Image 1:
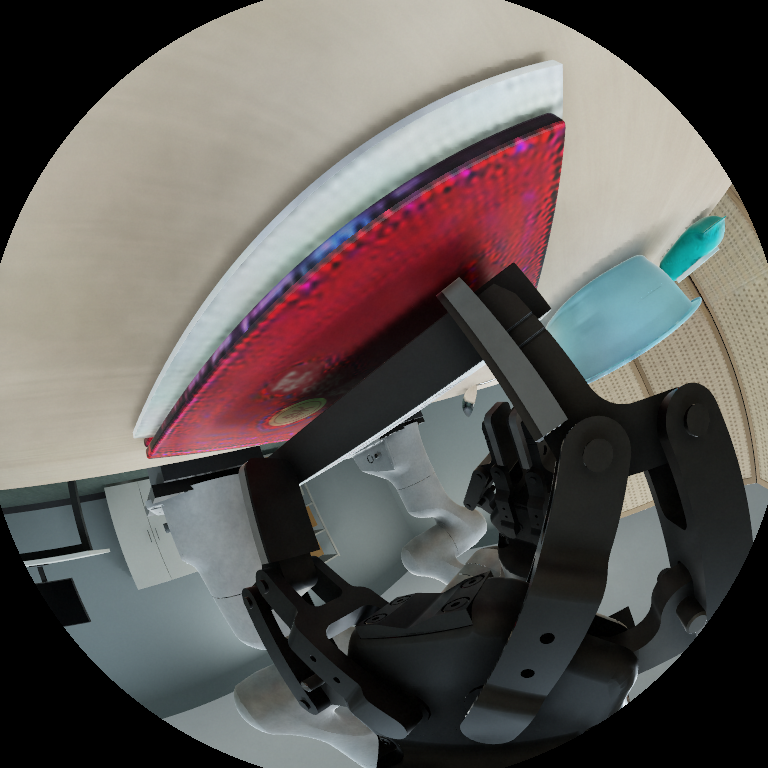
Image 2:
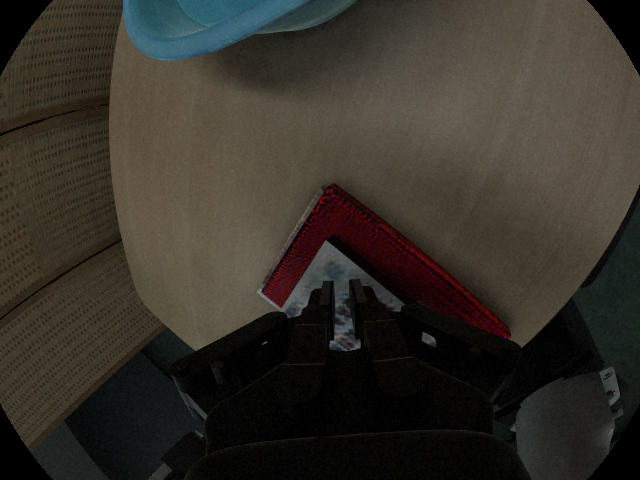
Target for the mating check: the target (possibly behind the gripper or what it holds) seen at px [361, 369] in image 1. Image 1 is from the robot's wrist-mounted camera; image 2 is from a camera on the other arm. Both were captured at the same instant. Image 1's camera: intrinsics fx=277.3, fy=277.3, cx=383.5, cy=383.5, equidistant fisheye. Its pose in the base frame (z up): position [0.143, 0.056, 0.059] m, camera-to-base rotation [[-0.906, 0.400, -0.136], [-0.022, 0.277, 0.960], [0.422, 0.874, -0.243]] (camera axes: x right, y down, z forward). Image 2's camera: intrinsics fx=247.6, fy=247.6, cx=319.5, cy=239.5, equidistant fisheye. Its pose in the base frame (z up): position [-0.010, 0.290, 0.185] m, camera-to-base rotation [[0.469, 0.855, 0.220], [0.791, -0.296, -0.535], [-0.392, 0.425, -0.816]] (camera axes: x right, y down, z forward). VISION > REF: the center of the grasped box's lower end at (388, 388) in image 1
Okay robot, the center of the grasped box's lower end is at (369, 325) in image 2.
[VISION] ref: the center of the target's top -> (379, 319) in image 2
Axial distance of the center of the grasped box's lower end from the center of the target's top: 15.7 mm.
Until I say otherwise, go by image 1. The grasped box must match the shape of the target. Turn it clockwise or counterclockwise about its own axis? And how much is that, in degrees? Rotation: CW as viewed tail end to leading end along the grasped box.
3° clockwise
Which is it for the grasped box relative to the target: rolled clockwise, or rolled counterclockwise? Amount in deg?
3° counterclockwise
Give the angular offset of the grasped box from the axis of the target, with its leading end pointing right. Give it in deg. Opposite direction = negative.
-8
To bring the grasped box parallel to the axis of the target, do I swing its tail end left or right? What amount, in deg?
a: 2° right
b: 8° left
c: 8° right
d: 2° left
b
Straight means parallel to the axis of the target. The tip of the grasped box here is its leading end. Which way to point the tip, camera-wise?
Away from the camera.
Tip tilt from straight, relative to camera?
4° toward the camera.
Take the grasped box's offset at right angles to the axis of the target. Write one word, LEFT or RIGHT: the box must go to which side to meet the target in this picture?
LEFT
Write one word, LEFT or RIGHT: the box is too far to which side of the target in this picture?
RIGHT
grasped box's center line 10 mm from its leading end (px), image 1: (399, 405)
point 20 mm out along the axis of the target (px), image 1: (377, 403)
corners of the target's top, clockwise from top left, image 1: (146, 460), (568, 118), (536, 304), (311, 437)
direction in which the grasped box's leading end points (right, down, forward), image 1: [-0.55, -0.82, 0.16]
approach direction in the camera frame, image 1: [-0.42, -0.87, 0.24]
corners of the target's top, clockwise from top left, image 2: (324, 182), (512, 336), (405, 393), (260, 292)
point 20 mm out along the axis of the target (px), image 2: (374, 334)
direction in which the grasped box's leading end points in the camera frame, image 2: [0.41, -0.28, 0.87]
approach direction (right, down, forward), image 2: [0.39, -0.43, 0.82]
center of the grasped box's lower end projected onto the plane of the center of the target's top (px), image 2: (373, 313)
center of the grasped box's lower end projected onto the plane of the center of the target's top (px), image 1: (375, 361)
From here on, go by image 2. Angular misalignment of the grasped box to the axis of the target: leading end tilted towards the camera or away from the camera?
away
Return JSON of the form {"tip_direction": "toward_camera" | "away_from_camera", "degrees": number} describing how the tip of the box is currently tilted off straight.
{"tip_direction": "away_from_camera", "degrees": 9}
